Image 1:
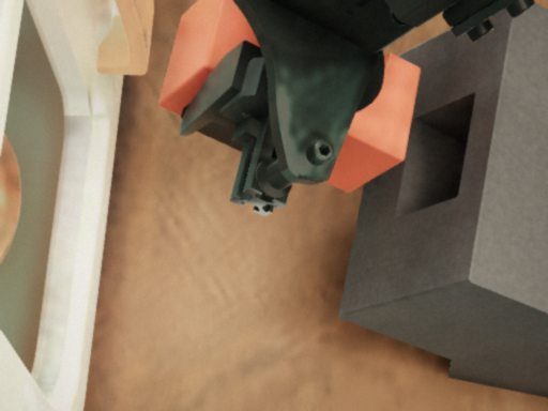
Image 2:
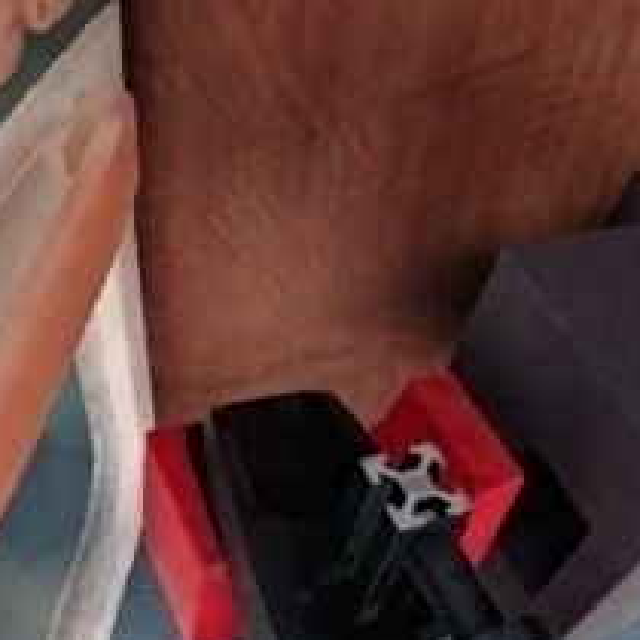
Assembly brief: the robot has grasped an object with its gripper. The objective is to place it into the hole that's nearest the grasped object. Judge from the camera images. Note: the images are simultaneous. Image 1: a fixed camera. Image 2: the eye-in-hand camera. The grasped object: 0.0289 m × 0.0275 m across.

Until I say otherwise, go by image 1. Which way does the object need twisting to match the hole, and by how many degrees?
Clockwise, 6°

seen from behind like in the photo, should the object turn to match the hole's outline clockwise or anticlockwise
clockwise

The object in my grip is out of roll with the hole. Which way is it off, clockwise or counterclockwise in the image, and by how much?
Counterclockwise, by 6°.

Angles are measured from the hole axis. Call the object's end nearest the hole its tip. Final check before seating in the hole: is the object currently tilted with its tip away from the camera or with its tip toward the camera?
It is tilted with its tip 3° toward the camera.

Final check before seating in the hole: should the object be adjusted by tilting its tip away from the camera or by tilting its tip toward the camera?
It should be adjusted by tilting its tip 3° away from the camera.

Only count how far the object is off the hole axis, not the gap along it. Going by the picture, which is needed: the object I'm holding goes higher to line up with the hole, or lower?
lower

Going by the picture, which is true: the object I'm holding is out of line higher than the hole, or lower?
higher

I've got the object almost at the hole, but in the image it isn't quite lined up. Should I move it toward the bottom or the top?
bottom

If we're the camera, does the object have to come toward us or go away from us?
toward us

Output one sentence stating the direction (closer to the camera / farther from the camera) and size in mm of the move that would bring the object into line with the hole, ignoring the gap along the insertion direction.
Move it 11.3 mm closer to the camera.

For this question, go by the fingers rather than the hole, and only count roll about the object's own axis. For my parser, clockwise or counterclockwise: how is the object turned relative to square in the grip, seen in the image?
counterclockwise

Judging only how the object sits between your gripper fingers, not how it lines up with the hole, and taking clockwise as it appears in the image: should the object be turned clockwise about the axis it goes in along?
Yes

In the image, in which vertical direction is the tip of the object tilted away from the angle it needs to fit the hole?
Down

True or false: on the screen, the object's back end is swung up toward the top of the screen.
True
